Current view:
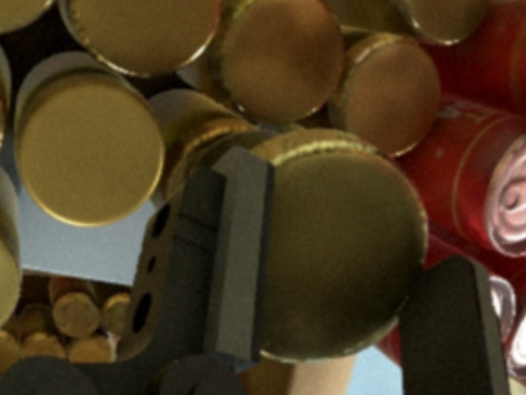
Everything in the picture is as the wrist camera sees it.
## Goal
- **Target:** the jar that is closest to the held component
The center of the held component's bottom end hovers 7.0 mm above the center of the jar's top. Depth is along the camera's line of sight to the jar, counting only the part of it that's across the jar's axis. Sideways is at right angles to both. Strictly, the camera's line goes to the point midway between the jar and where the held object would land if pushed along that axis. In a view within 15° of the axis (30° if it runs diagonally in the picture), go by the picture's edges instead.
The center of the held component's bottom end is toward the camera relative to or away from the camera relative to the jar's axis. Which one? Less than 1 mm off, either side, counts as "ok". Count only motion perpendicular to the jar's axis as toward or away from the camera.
toward
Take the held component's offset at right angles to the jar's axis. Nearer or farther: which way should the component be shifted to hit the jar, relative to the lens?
Farther
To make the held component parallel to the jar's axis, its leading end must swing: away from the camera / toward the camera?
toward
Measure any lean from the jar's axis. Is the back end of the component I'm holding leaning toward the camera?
Yes.
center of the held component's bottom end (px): [308, 243]
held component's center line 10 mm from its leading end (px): [327, 260]
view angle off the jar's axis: 44 deg
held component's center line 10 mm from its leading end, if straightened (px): [331, 262]
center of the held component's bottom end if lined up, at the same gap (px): [371, 301]
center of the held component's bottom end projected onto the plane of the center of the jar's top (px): [293, 231]
